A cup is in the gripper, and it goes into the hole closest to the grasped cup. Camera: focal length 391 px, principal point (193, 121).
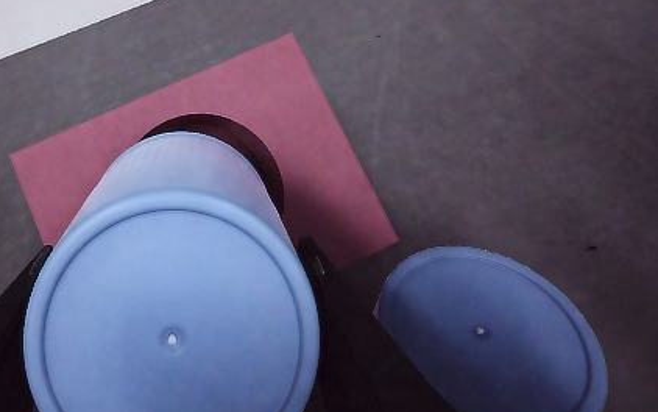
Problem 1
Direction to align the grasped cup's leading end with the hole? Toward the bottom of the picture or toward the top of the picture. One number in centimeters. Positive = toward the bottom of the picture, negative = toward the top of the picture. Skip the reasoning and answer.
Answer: -1.16
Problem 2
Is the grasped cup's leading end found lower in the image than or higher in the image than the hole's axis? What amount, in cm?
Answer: 1.16 cm lower
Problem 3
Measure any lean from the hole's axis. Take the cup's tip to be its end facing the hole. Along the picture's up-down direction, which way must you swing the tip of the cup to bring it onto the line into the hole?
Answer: Downward
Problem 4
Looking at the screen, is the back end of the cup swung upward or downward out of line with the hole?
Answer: downward
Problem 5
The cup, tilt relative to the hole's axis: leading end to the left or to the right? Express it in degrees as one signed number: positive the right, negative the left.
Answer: 1
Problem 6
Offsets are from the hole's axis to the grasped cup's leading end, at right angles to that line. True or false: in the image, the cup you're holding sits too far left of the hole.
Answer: True
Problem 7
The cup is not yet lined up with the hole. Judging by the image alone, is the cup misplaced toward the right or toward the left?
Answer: Toward the left
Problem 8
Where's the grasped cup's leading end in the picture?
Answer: (181, 222)
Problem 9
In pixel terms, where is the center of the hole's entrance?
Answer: (200, 196)
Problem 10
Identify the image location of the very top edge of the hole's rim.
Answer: (200, 113)
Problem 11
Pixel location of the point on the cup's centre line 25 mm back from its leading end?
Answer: (180, 235)
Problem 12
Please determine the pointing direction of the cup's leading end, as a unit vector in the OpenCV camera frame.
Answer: [-0.01, 0.05, 1.00]
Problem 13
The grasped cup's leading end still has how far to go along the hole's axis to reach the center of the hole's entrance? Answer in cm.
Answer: Can't tell exactly from nearly end-on: roughly 1.30 to 3.50 cm. A look from the side would help.
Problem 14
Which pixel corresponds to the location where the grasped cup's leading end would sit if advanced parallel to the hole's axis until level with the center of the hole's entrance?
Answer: (181, 219)
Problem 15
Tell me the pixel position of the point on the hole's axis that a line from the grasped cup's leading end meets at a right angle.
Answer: (202, 197)
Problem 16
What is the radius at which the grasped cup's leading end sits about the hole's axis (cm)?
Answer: 1.52
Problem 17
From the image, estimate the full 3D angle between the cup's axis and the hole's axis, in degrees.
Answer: 6
